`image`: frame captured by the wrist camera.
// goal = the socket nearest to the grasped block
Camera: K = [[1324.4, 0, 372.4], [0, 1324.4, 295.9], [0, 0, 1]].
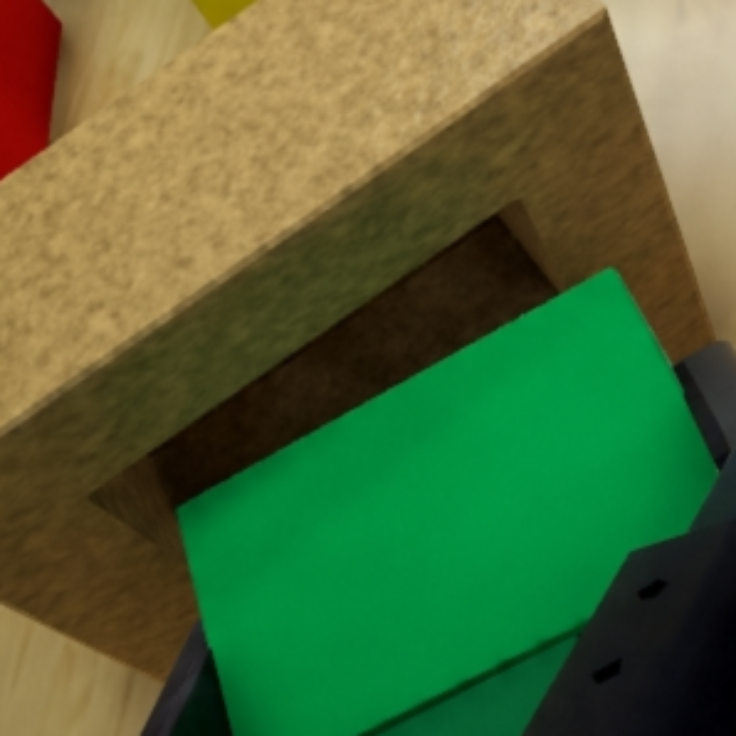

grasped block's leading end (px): (435, 440)
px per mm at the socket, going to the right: 7.5
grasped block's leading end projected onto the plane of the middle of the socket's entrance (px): (405, 393)
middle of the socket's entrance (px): (350, 403)
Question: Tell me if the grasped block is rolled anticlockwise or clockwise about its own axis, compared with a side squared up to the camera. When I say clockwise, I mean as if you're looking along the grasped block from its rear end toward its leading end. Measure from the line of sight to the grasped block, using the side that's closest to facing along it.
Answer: anticlockwise
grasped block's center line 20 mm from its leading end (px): (487, 570)
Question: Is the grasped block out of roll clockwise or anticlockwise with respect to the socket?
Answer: anticlockwise
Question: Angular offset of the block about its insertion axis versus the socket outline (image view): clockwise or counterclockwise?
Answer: counterclockwise
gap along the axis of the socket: 9 mm
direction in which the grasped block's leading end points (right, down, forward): [-0.29, -0.73, 0.62]
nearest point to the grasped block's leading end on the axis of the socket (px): (380, 451)
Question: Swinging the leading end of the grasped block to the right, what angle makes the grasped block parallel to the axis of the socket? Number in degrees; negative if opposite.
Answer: -10
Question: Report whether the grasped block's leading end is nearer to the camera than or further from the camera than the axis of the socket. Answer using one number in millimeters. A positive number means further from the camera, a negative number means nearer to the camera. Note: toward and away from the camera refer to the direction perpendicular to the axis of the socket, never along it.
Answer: 5
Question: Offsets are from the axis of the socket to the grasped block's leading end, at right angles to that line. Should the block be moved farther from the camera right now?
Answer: No
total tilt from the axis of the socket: 10°
